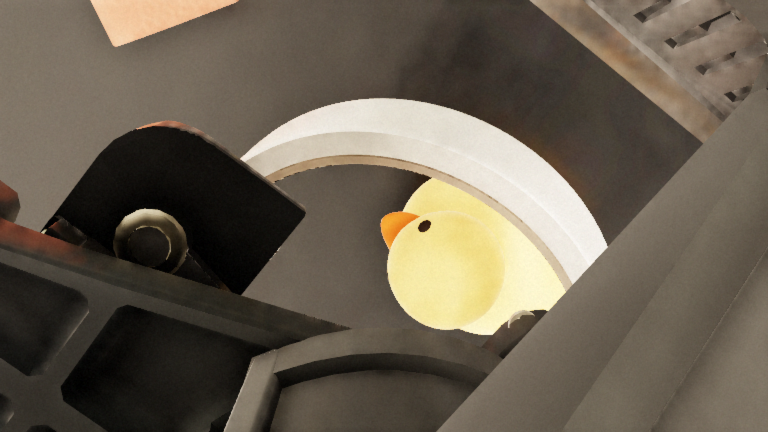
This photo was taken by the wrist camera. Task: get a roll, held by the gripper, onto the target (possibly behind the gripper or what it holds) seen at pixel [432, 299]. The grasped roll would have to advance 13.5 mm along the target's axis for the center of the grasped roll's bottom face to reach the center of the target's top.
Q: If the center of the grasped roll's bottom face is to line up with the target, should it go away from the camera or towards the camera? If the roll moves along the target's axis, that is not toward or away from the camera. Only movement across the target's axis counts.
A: away
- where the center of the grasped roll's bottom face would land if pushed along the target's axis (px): (416, 268)
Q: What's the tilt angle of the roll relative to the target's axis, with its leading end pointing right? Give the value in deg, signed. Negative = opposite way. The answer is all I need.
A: 0
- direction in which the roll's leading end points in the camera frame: [0.26, -0.43, 0.87]
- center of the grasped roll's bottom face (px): (401, 299)
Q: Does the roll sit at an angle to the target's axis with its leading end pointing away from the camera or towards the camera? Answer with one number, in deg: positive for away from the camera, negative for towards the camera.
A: 1
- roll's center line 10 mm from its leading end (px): (390, 324)
